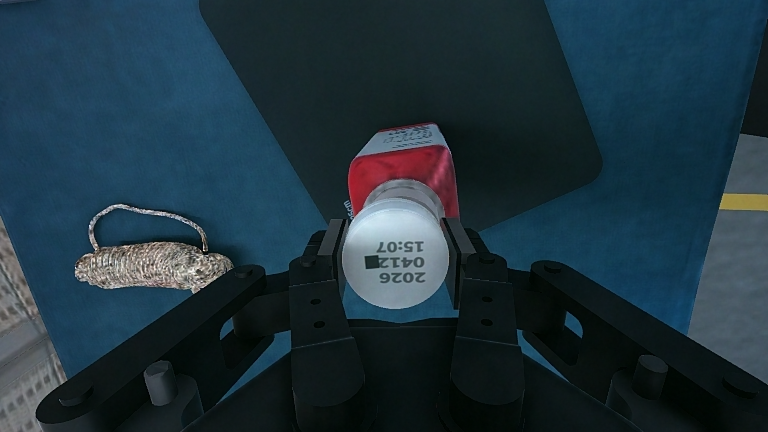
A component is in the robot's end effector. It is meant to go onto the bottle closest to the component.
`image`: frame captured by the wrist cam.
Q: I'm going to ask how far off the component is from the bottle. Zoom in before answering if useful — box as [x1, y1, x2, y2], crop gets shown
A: [330, 180, 480, 330]
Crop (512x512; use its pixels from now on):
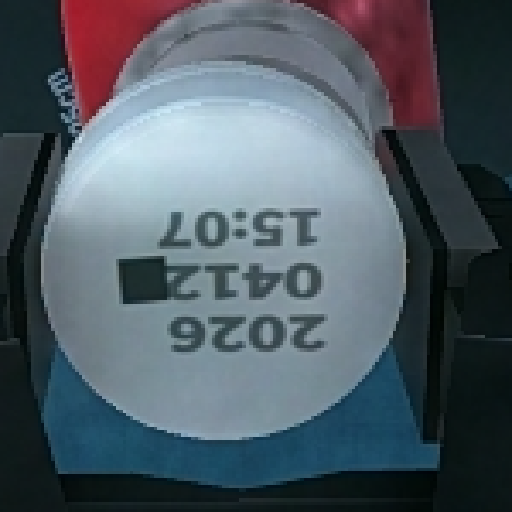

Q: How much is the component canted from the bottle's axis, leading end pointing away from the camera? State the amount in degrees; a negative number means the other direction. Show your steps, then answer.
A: If it were straight, the component would be seen about 24° from end-on
It's seen about 19° from end-on
Its back end leans 24 - 19 = 5° toward the camera, so its leading end points away from the camera
So: 5

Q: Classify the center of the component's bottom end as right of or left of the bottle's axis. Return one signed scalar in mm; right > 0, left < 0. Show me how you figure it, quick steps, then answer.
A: Leading end at (220, 225), bottle at (243, 181)
Gap along the axis ≈ 12.2 mm
Pushed straight on, it lands at (226, 187)
Its miss has a component of 16.1 px left
Scale that way ≈ 7.82 px/mm
Offset = 16.1 / 7.82 = 2.1 mm
So: -2.1

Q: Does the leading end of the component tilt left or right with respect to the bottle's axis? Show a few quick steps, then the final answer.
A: Leading end at (220, 225)
10 mm back along its center line: (222, 255)
If it were straight, that would be at (214, 261)
The difference has a component of 7.1 px right
At about 8.94 px/mm, that's 7.1 / 8.94 = 0.8 mm
Its back end leans asin(0.8 / 10) = 5° that way, so its leading end points left
So: Left

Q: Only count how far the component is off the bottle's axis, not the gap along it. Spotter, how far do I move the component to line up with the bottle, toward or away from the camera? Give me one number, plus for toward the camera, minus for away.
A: +1.1 mm
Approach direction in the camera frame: [0.09, -0.33, 0.94]
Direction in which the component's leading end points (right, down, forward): [0.00, -0.26, 0.97]
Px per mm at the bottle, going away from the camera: 7.3
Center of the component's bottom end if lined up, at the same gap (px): (238, 219)
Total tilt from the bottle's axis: 7°
